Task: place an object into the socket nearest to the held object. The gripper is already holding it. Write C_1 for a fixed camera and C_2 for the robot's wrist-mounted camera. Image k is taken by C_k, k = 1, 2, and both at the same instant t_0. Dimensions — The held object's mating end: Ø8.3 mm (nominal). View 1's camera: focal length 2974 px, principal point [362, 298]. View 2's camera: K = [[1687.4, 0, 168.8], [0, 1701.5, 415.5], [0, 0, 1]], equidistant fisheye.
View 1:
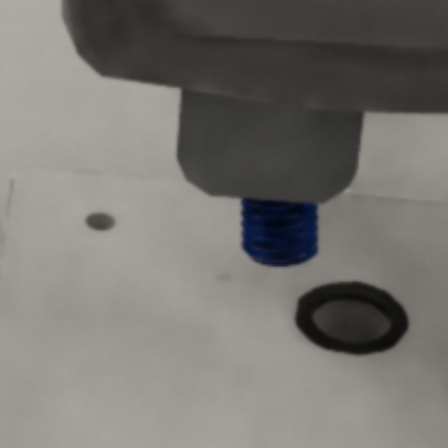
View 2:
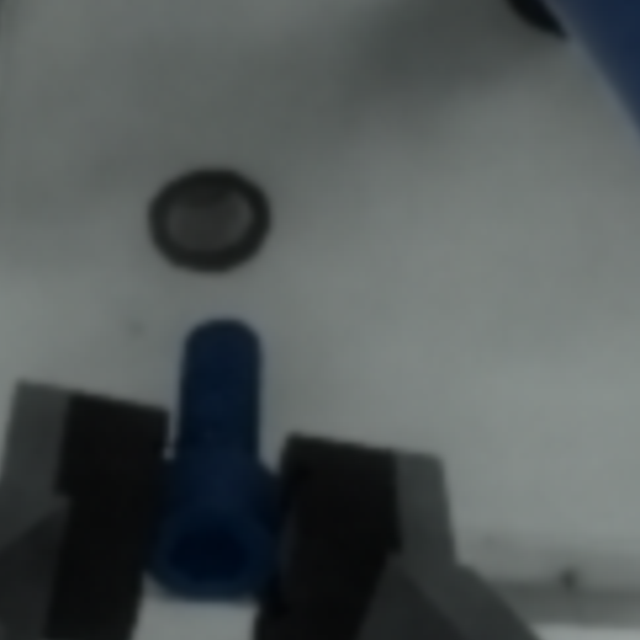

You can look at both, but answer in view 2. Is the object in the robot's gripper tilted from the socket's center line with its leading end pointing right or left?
Right
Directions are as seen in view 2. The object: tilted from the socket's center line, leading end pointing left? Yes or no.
No
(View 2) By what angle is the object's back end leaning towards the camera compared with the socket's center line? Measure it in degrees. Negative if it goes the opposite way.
-4
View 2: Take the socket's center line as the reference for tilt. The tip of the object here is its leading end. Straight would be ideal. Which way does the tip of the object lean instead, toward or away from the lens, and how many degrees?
Toward the lens, 4°
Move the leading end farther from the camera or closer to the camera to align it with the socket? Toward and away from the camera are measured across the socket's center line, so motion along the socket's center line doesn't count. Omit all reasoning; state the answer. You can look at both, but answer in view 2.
Closer
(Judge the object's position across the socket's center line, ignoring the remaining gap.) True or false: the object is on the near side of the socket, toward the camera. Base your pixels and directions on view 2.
False
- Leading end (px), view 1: [280, 249]
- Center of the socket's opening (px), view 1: [351, 317]
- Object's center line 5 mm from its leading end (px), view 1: [278, 208]
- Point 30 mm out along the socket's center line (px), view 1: [382, 93]
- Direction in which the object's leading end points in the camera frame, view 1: [0.01, 0.87, 0.50]
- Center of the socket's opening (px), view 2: [209, 221]
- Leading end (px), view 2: [223, 349]
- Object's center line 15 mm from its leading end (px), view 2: [217, 452]
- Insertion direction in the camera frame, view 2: [-0.10, -0.62, 0.78]
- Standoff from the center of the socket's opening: 10.1 mm
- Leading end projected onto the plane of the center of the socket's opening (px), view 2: [211, 294]
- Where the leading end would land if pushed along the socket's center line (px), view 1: [271, 322]
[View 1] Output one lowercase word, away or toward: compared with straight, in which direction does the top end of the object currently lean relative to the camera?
away
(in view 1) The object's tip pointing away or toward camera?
toward
